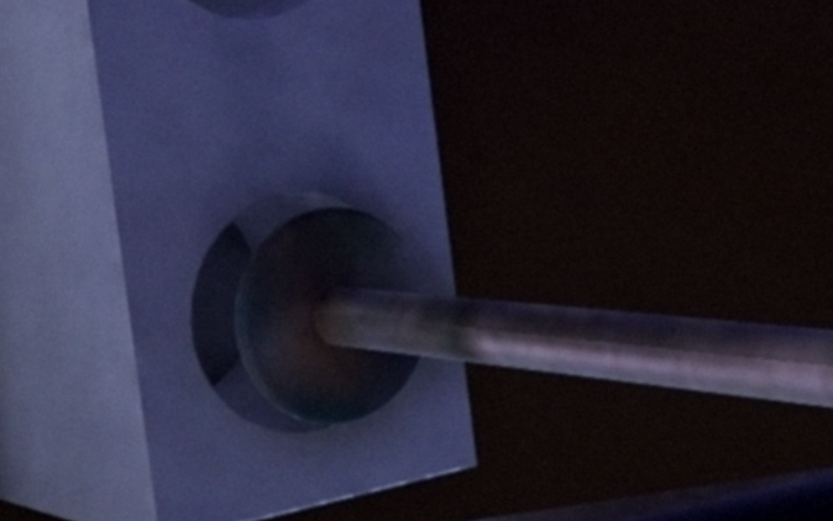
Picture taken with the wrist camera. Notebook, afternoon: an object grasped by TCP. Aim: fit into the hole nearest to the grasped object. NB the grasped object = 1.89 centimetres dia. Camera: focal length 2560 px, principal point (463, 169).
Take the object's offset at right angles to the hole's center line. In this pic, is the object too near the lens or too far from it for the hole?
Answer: Too far
